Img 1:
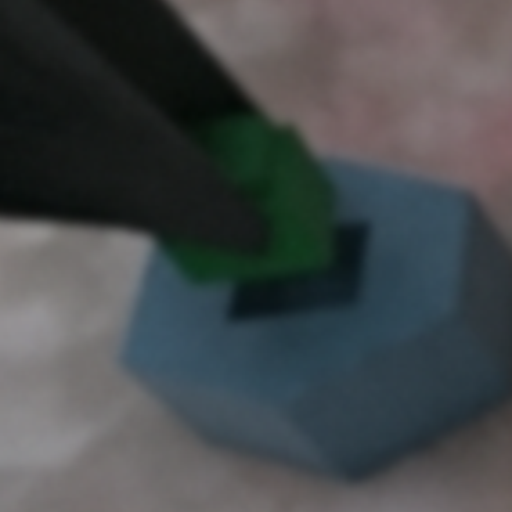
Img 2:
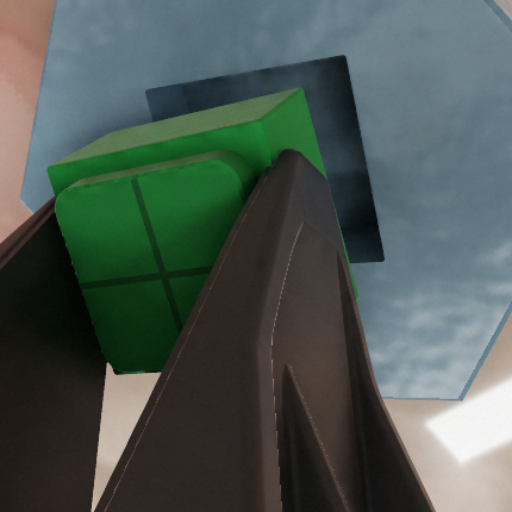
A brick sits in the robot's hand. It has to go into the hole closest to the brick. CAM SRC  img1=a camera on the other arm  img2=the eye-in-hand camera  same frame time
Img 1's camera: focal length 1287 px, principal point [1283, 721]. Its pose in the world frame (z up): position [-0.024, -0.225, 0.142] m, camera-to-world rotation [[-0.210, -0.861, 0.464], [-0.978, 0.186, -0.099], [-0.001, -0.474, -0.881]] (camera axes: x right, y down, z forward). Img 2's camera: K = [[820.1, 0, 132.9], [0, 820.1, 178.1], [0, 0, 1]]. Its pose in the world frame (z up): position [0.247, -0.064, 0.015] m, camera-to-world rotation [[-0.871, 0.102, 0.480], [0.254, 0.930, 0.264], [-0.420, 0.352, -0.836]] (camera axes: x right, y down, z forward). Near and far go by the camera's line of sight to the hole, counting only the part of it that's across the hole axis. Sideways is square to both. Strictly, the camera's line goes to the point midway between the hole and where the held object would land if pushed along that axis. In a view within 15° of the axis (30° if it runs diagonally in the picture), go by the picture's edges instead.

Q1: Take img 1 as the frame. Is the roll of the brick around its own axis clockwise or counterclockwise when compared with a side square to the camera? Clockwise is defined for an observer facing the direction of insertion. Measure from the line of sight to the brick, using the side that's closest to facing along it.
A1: Clockwise
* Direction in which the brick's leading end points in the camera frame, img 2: [0.44, -0.30, 0.85]
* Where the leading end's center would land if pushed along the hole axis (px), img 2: [248, 188]
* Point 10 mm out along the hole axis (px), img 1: [274, 240]
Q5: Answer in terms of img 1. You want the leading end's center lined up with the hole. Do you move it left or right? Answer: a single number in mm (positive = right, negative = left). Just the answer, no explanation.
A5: +0.5
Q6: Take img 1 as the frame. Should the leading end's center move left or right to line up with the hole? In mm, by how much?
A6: Right, 0.5 mm
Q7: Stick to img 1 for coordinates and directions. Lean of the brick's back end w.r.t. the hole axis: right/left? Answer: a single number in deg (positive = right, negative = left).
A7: +3
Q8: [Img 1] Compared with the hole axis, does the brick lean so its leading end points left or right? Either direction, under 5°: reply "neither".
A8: neither
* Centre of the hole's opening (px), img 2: [261, 173]
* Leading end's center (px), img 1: [267, 235]
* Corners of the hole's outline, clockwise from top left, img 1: [245, 237], [372, 219], [357, 304], [224, 324]
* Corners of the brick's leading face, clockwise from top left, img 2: [109, 132], [302, 86], [359, 298], [167, 317]
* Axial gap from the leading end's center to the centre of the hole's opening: 9.7 mm
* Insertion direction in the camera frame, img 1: [0.00, 0.47, 0.88]
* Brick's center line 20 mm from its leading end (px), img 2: [177, 263]
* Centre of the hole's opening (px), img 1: [300, 270]
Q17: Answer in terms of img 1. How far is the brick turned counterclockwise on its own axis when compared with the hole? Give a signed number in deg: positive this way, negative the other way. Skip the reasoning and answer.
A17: +4
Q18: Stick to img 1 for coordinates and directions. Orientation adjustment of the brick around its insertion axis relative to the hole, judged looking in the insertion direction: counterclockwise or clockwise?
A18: clockwise
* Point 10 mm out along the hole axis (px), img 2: [242, 196]
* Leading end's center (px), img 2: [229, 211]
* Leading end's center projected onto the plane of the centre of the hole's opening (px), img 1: [292, 264]
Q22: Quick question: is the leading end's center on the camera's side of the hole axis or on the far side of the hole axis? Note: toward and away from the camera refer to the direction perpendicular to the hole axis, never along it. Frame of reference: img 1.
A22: Far side
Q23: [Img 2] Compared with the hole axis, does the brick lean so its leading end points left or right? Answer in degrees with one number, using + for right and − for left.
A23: +1
